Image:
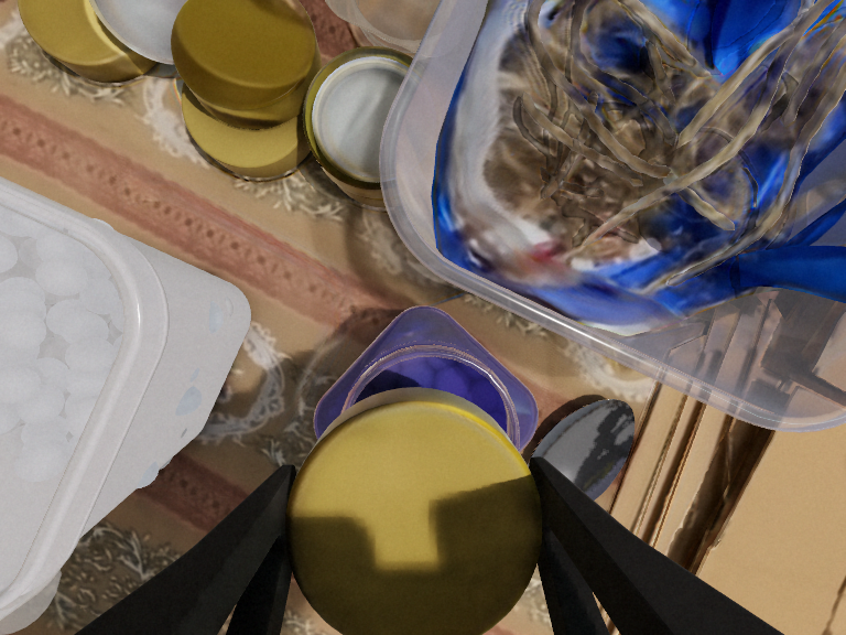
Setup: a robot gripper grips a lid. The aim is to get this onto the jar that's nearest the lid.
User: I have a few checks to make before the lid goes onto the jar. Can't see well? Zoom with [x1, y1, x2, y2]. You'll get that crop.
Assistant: [160, 185, 610, 635]
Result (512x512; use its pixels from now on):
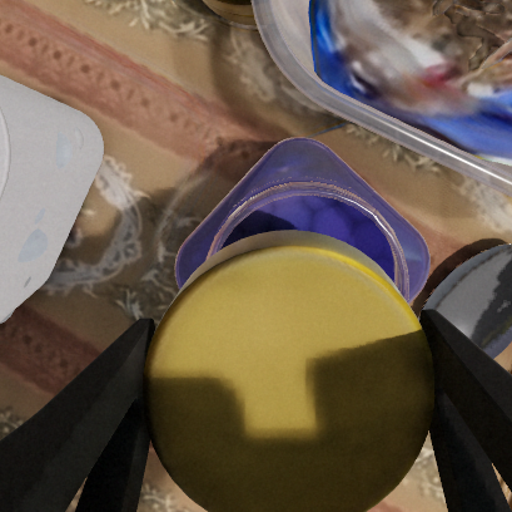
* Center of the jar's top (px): [307, 291]
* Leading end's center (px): [289, 356]
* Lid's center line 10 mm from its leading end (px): [289, 379]
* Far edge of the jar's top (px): [314, 393]
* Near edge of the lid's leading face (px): [280, 229]
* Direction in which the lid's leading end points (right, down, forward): [-0.02, -0.04, 1.00]
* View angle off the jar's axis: 18°
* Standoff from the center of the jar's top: 13.4 mm
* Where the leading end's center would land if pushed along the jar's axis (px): [289, 332]
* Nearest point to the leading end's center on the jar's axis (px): [309, 310]

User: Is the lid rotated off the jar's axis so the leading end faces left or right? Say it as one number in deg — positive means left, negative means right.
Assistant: 0

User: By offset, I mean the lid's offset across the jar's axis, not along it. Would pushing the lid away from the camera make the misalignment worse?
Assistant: Yes

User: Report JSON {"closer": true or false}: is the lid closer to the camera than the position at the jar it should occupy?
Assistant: {"closer": false}
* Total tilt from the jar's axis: 1°
